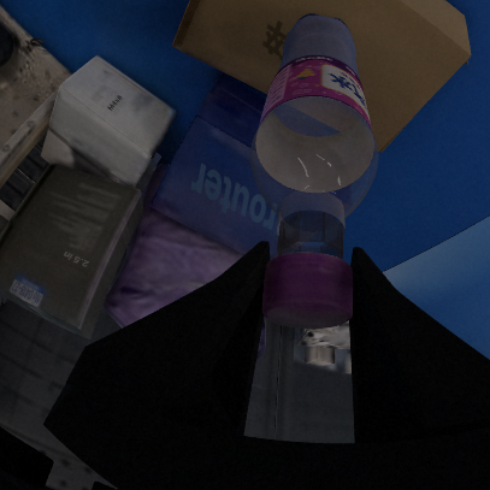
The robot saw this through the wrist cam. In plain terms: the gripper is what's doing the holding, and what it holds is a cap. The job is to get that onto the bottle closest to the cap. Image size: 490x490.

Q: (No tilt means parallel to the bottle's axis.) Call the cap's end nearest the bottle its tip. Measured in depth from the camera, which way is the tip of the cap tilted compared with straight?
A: Toward the camera
